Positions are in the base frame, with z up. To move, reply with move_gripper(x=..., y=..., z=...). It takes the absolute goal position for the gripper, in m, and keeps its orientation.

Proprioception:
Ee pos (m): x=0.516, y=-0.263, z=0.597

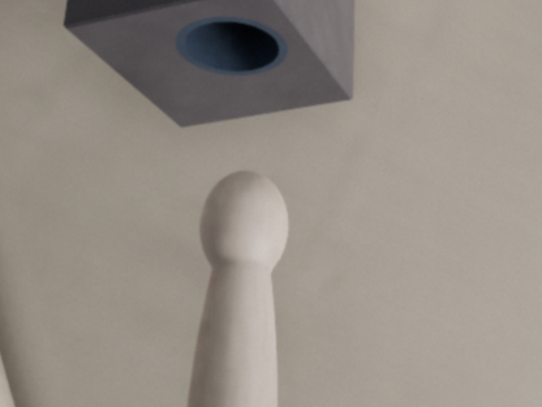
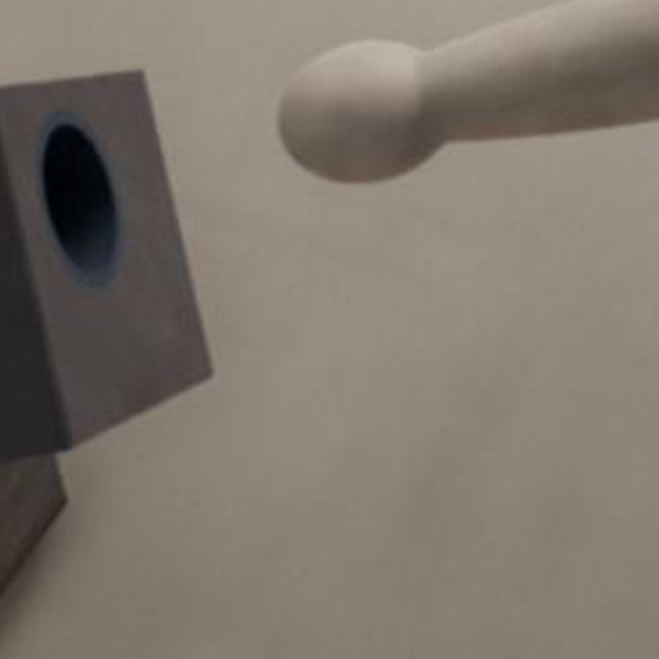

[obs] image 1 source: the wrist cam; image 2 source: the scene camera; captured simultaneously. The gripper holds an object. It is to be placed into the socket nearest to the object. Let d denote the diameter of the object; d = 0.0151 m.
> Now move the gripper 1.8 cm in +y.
move_gripper(x=0.516, y=-0.245, z=0.597)
